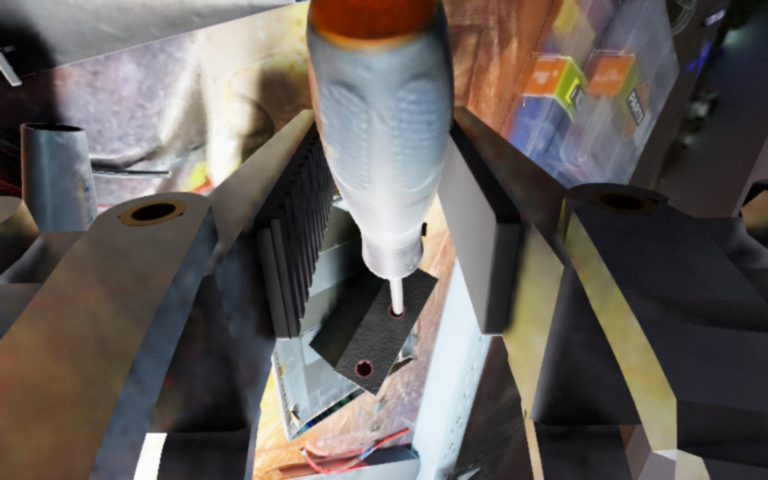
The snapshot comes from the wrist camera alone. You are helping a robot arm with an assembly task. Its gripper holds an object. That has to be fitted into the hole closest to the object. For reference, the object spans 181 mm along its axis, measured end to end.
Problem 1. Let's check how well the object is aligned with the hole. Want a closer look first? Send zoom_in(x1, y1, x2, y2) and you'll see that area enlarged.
zoom_in(350, 240, 450, 340)
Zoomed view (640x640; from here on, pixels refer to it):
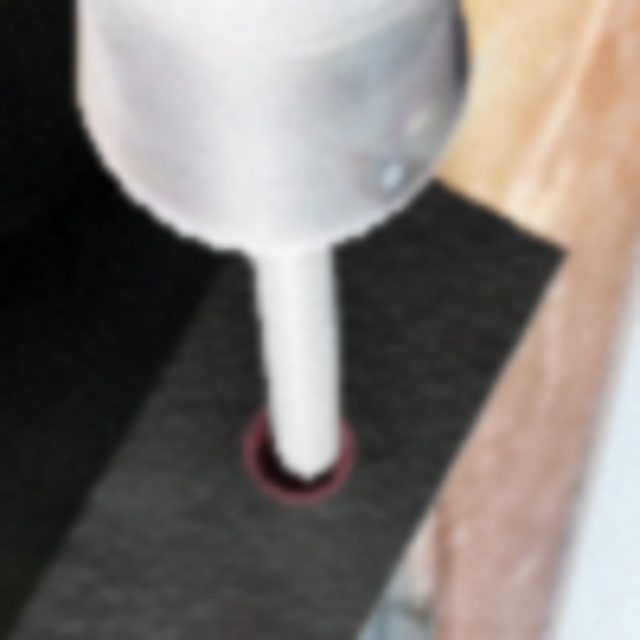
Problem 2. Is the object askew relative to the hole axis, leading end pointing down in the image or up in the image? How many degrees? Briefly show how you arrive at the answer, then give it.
Leading end at (309, 468)
50 mm back along its center line: (301, 261)
If it were straight, that would be at (345, 353)
The difference has a component of 93.3 px up in the image
At about 14.19 px/mm, that's 93.3 / 14.19 = 6.6 mm
Its rear end leans asin(6.6 / 50) = 8° that way, so its leading end points down in the image
Answer: Down, 8°
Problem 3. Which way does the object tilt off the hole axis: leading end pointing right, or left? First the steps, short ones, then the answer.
Leading end at (309, 468)
50 mm back along its center line: (301, 261)
If it were straight, that would be at (345, 353)
The difference has a component of 42.6 px left
At about 14.42 px/mm, that's 42.6 / 14.42 = 3.0 mm
Its rear end leans asin(3.0 / 50) = 3° that way, so its leading end points right
Answer: Right
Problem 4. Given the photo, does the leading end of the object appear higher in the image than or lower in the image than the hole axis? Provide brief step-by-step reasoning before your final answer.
Leading end at (309, 468), hole at (299, 448)
Gap along the axis ≈ 2.5 mm
Pushed straight in, it lands at (308, 472)
Its miss has a component of 24.1 px down in the image
Scale that way ≈ 11.41 px/mm
Offset = 24.1 / 11.41 = 2.1 mm
Answer: Lower
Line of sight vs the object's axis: 17°
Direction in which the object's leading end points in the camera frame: [0.04, 0.45, 0.89]
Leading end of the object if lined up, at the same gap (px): (300, 444)
